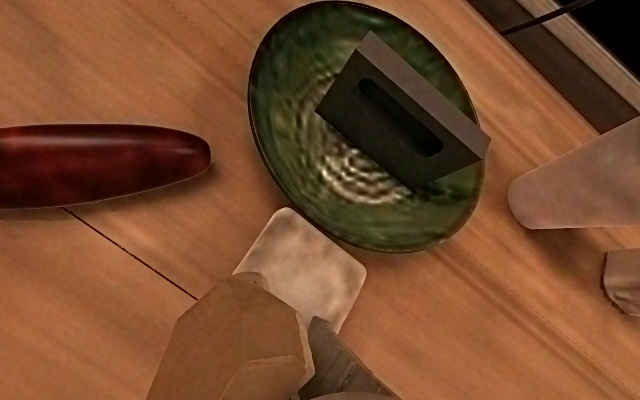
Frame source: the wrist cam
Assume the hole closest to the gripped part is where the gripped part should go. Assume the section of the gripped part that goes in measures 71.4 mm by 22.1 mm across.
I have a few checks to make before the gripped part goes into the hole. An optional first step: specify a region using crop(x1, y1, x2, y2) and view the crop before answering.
crop(140, 30, 510, 400)
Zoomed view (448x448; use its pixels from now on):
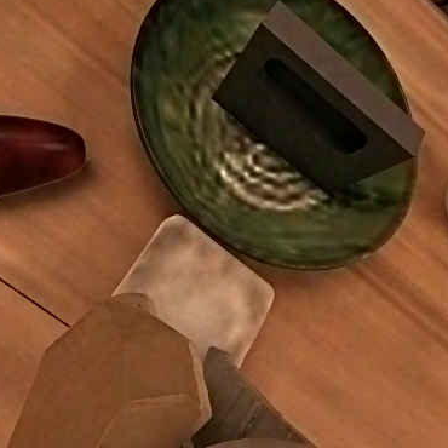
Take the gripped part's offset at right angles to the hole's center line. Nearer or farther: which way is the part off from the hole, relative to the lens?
Farther
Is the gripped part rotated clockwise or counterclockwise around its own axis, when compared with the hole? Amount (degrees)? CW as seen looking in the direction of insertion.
Clockwise, 5°
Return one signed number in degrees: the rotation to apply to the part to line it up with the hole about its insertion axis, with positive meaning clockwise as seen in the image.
-5
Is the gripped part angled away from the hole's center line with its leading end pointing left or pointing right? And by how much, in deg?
0°
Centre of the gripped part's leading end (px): (224, 252)
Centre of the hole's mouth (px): (311, 109)
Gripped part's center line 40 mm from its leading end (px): (183, 319)
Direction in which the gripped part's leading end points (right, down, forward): [0.50, -0.76, 0.40]
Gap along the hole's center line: 91 mm
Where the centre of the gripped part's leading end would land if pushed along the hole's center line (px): (294, 136)
